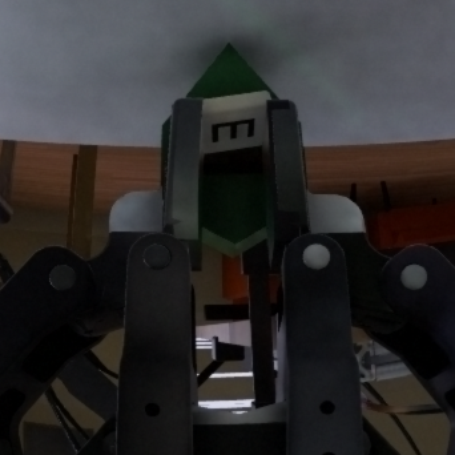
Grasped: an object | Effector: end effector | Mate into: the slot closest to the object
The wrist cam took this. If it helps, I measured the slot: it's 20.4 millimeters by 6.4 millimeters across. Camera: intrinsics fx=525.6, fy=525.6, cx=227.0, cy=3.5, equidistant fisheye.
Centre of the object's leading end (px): (233, 143)
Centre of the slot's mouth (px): (232, 162)
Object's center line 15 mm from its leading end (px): (234, 110)
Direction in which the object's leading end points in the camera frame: [-0.01, 0.76, 0.66]
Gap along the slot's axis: 2.8 mm
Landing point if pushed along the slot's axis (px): (233, 147)

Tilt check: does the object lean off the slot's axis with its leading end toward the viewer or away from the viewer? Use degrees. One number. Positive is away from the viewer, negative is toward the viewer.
-14

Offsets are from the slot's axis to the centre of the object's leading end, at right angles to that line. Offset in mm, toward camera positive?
-4.4 mm

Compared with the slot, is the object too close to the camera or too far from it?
Too far

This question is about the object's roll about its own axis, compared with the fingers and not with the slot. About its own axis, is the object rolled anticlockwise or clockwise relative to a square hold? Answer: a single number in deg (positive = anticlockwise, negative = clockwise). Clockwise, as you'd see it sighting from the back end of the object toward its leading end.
11

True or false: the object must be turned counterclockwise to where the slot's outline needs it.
False
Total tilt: 14°
